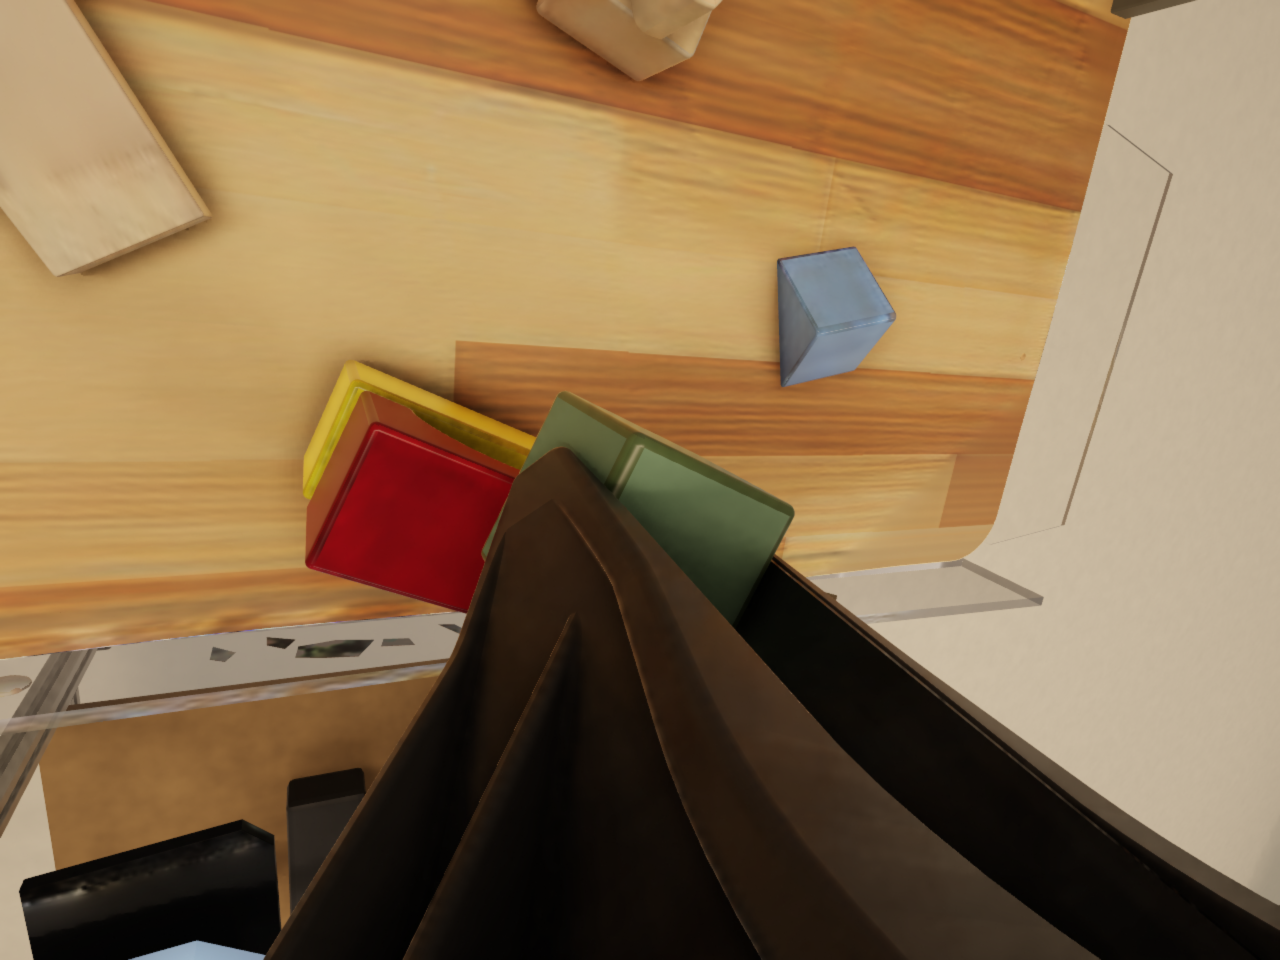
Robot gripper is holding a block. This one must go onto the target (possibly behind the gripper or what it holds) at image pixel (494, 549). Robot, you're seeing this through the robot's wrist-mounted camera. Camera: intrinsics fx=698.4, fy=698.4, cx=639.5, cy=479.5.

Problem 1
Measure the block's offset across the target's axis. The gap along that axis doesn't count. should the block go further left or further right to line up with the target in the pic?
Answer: further left
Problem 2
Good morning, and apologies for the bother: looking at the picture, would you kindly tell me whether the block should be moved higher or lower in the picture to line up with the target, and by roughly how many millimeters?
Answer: Lower, by 16.3 mm
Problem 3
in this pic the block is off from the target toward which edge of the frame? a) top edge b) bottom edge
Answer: a
